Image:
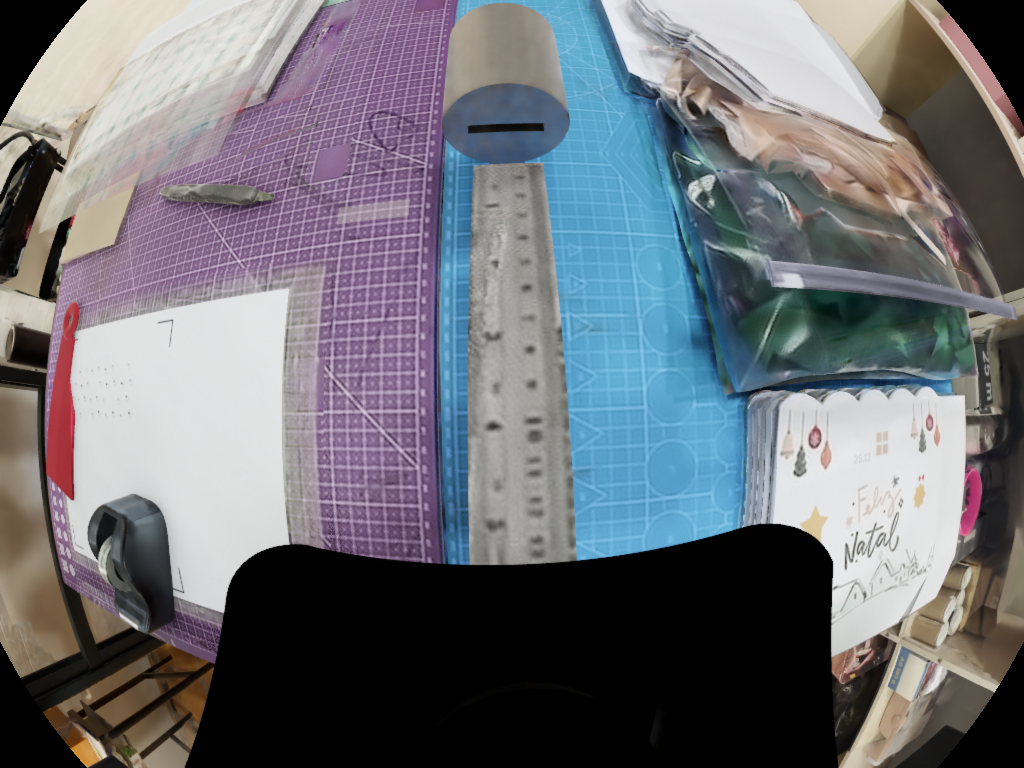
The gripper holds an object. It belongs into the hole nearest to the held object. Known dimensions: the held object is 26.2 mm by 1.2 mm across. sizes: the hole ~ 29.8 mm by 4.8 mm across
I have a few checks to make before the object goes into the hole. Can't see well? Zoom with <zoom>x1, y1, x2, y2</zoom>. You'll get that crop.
<zoom>340, 40, 690, 390</zoom>
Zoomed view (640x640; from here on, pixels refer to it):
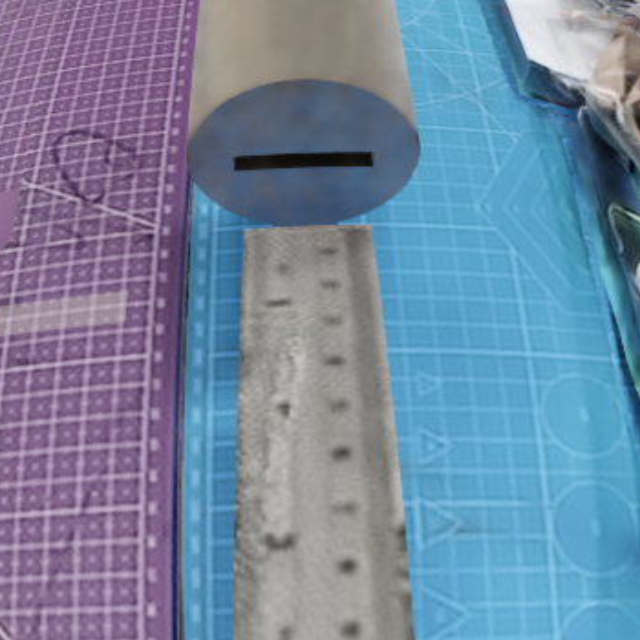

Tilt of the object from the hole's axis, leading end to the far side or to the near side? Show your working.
If it were straight, the object would be seen about 52° from end-on
It's seen about 39° from end-on
Its back end leans 52 - 39 = 13° to the near side, so its leading end points to the far side
Final answer: far side

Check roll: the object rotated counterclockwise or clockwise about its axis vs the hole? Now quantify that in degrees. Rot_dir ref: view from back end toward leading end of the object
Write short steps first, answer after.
Across its leading end, its midline runs from (244, 231) to (371, 226)
Matched to the hole, that would run from (244, 230) to (371, 227)
So it's rolled about 1° counterclockwise
Final answer: counterclockwise, 1 deg

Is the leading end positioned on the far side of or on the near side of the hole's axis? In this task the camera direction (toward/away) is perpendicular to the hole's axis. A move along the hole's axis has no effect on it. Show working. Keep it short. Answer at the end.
Leading end at (307, 227), hole at (303, 160)
Gap along the axis ≈ 16.2 mm
Pushed straight in, it lands at (305, 172)
Its miss has a component of 12.1 px to the far side
Scale that way ≈ 2.94 px/mm
Offset = 12.1 / 2.94 = 4.1 mm
Final answer: far side

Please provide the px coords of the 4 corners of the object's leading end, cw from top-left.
(244, 229), (371, 223), (371, 228), (244, 233)

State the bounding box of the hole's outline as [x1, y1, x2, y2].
[232, 152, 374, 171]

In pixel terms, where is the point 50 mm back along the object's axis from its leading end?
(315, 416)

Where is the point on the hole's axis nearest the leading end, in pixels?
(306, 216)
